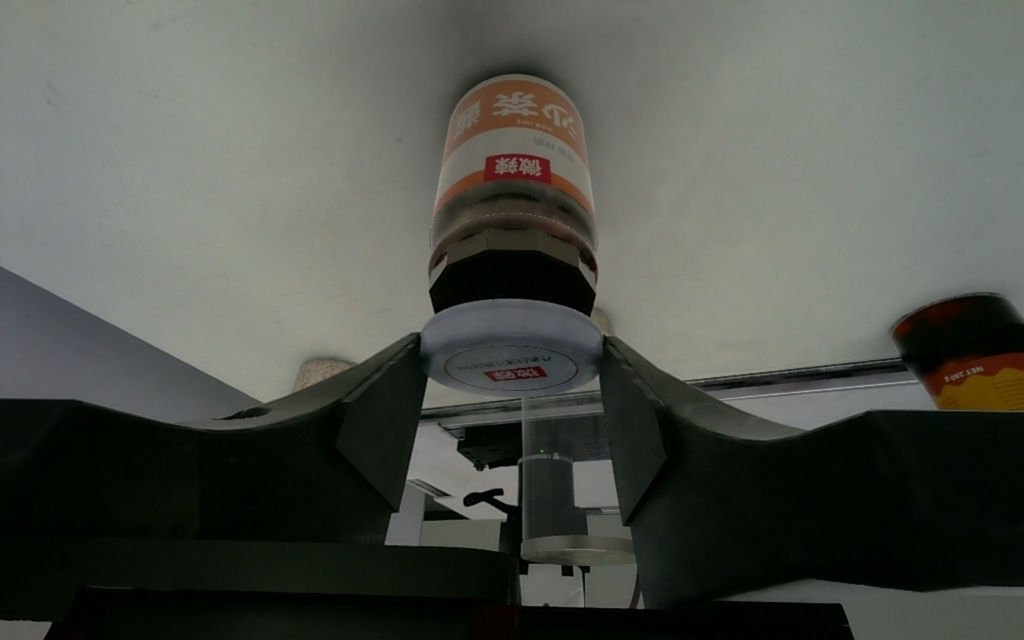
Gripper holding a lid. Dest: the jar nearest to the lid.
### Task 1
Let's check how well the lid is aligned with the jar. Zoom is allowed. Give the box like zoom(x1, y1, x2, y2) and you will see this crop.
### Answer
zoom(380, 250, 650, 520)
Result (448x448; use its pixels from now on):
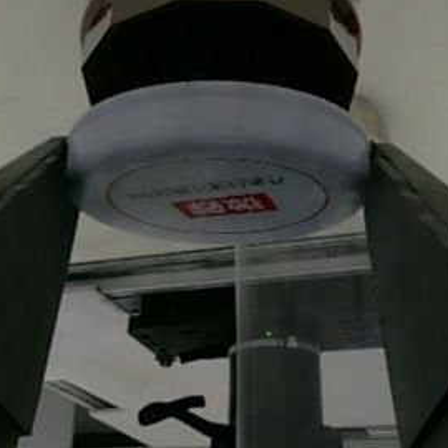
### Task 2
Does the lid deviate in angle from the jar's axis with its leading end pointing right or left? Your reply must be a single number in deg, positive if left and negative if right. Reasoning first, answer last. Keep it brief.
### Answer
Leading end at [218, 152]
10 mm back along its center line: [217, 197]
If it were straight, that would be at [217, 194]
The difference has a component of 0.4 px right
At about 4.91 px/mm, that's 0.4 / 4.91 = 0.1 mm
Its rear end leans asin(0.1 / 10) = 1° that way, so its leading end points left
So: 1
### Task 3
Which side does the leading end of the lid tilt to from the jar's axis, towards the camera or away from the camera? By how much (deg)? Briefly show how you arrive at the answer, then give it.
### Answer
If it were straight, the lid would be seen about 59° from end-on
It's seen about 67° from end-on
Its rear end leans 67 - 59 = 8° away from the camera, so its leading end points towards the camera
So: Towards, 8°
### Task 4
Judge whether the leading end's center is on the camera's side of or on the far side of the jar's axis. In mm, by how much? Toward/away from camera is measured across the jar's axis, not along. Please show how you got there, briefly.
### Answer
Leading end at [218, 152], jar at [219, 93]
Gap along the axis ≈ 6.9 mm
Pushed straight on, it lands at [219, 125]
Its miss has a component of 31.7 px away from the camera
Scale that way ≈ 2.73 px/mm
Offset = 31.7 / 2.73 = 11.6 mm
So: Far side, 11.6 mm
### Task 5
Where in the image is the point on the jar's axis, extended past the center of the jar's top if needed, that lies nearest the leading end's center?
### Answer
[218, 121]
